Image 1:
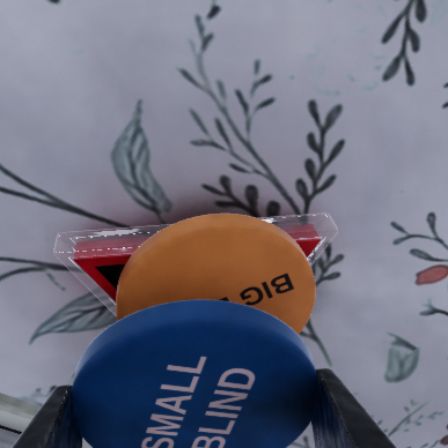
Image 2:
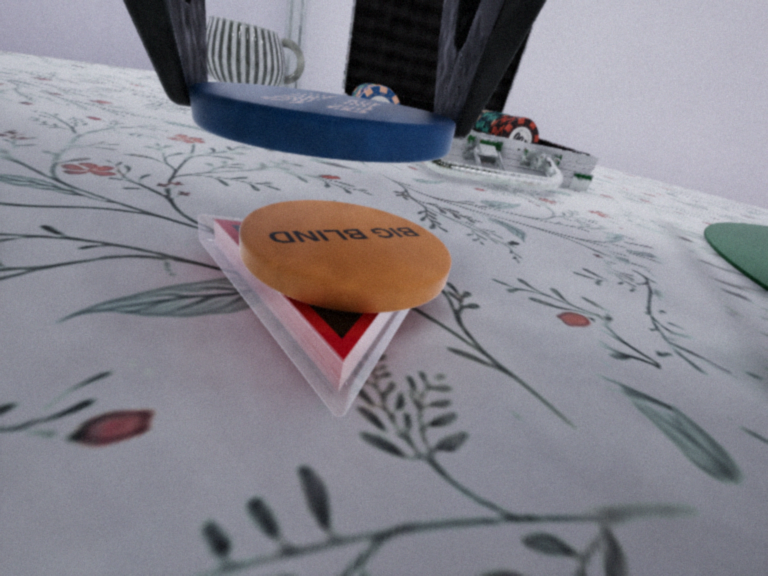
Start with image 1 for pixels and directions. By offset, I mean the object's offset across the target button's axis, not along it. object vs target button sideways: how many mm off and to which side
7.6 mm, left
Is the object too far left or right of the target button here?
left
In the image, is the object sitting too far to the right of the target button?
No
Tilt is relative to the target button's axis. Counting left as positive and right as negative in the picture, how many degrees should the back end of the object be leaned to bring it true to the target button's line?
-3.5°
